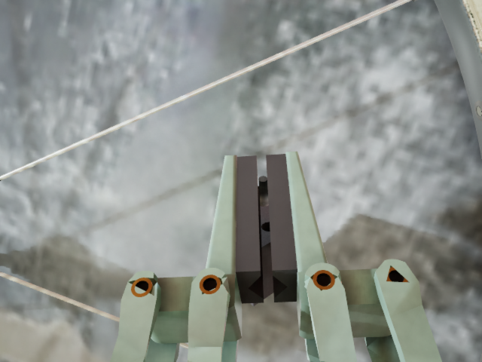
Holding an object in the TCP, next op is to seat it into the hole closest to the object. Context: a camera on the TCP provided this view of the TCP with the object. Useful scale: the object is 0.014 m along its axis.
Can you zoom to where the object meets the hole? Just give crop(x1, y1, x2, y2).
crop(210, 150, 310, 250)
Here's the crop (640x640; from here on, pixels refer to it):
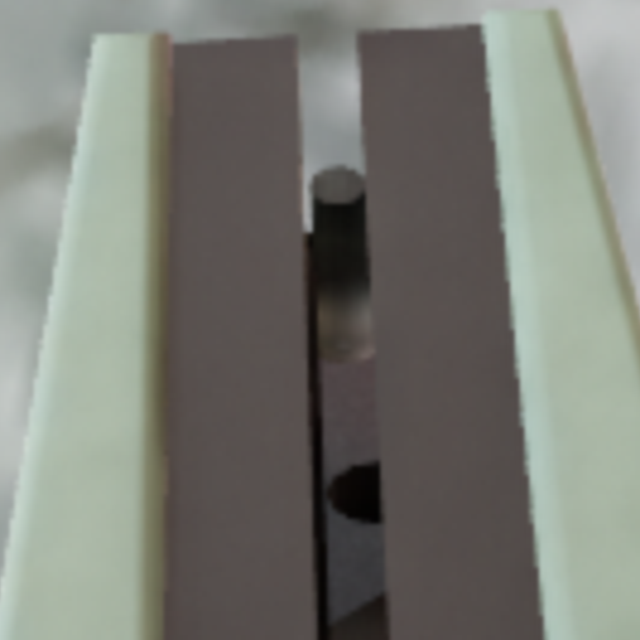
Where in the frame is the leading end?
[345, 338]
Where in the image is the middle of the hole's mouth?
[378, 492]
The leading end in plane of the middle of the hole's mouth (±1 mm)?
no
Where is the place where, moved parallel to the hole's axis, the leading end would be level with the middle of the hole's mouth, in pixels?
[352, 473]
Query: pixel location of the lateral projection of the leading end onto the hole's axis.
[373, 356]
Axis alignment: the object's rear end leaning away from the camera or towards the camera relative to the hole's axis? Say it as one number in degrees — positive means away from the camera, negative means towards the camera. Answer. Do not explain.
-12.5
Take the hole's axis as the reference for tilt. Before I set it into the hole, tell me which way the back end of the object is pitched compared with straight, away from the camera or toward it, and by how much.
Toward the camera by 12.5°
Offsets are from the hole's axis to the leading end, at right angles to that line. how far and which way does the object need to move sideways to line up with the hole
2 mm right
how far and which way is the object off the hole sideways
2 mm left
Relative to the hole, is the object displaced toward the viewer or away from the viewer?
Away from the viewer
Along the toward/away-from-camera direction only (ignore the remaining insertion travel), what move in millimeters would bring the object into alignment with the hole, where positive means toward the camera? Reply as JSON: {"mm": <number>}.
{"mm": 2}
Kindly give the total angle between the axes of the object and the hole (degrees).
12.5°
